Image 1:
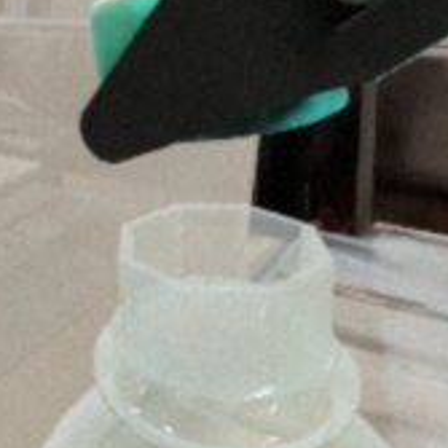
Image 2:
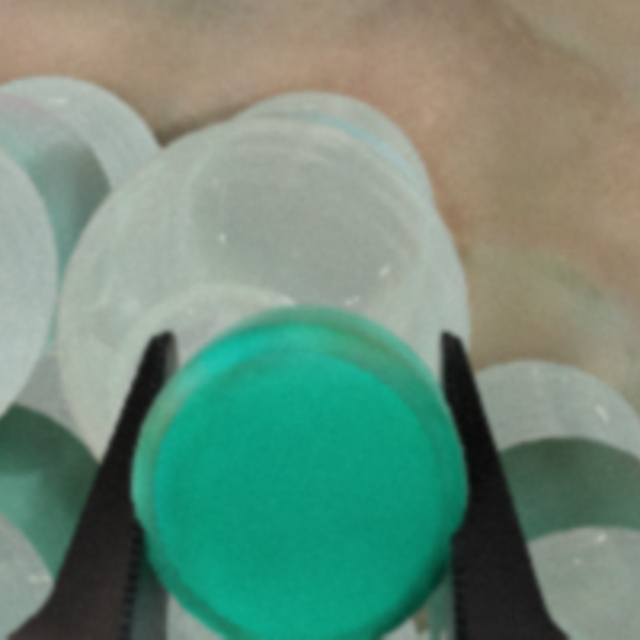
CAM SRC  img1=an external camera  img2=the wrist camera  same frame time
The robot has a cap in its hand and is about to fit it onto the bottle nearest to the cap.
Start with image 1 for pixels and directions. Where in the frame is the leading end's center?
(219, 113)
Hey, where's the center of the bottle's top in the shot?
(218, 241)
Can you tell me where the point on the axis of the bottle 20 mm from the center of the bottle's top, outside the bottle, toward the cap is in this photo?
(217, 79)
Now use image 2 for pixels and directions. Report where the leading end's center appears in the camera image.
(306, 453)
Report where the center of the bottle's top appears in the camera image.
(212, 447)
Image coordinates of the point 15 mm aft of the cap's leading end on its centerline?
(297, 488)
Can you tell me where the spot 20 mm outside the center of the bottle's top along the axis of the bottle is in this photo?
(185, 512)
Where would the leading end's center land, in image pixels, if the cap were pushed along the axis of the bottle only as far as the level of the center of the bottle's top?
(313, 416)
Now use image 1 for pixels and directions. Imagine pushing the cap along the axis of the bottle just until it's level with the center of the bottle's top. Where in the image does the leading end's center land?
(220, 203)
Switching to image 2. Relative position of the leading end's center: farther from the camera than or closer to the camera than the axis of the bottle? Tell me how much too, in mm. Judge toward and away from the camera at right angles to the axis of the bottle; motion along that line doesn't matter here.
closer, 7 mm
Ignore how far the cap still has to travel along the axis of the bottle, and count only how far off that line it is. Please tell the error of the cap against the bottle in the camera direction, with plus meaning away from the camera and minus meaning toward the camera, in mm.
-7 mm
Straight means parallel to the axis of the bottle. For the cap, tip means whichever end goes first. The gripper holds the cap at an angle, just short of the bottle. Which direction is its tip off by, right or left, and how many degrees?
Right, 2 degrees
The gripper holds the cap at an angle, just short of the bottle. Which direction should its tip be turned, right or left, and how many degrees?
Left, 2 degrees
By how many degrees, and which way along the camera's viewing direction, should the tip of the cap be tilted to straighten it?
6° toward the camera
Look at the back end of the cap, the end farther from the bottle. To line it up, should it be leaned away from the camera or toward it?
Away
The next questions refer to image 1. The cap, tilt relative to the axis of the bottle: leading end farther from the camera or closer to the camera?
closer
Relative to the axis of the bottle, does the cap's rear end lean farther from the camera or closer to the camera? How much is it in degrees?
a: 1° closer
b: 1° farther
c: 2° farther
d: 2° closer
c
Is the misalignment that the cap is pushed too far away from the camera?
Yes
